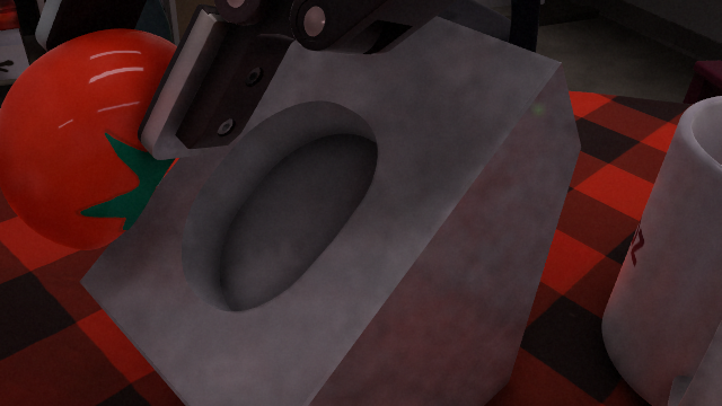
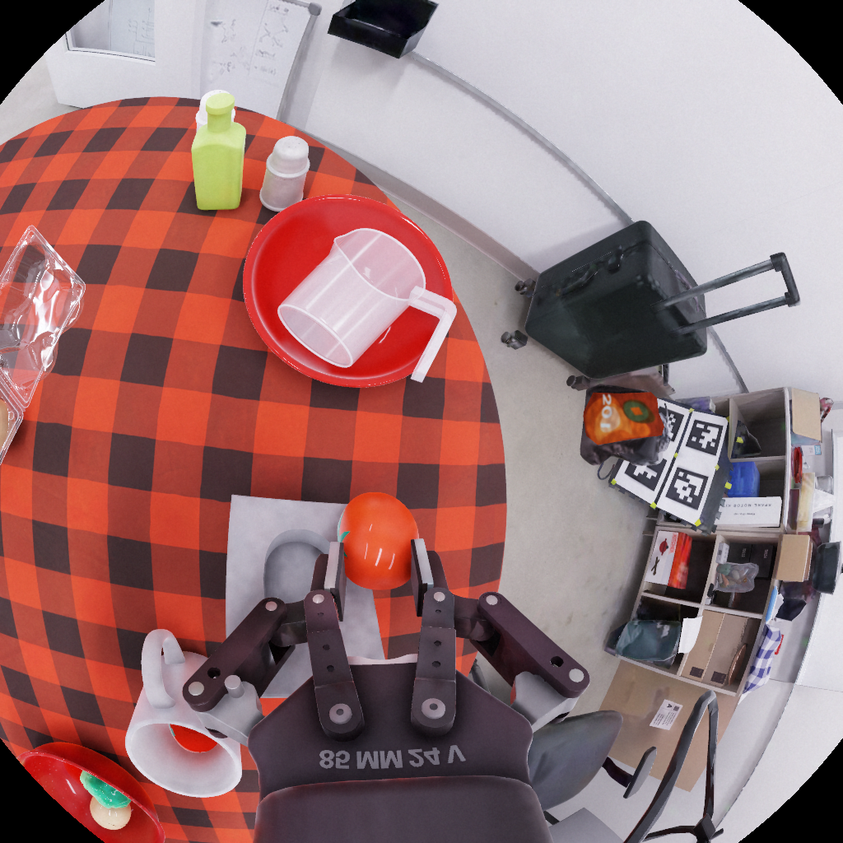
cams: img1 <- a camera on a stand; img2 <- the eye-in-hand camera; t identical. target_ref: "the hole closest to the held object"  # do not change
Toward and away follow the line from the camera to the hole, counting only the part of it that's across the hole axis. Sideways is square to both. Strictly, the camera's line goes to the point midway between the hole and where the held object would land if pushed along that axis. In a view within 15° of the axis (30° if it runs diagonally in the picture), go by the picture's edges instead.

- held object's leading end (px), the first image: [116, 141]
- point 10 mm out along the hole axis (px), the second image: [307, 572]
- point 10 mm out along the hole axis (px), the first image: [251, 182]
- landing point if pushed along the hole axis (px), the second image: [367, 558]
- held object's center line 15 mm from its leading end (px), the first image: [67, 126]
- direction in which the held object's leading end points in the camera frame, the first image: [0.46, 0.17, 0.87]
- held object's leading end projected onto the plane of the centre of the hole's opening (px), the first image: [164, 175]

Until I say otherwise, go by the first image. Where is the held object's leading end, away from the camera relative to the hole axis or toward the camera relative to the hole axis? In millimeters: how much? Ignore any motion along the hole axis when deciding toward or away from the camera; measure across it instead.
38.3 mm away
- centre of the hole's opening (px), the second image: [305, 578]
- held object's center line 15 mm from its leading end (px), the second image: [381, 527]
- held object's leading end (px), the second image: [376, 545]

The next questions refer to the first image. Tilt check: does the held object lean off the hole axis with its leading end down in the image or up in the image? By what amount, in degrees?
14° up

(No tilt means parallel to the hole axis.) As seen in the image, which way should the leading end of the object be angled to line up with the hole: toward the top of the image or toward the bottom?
bottom
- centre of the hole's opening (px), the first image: [272, 199]
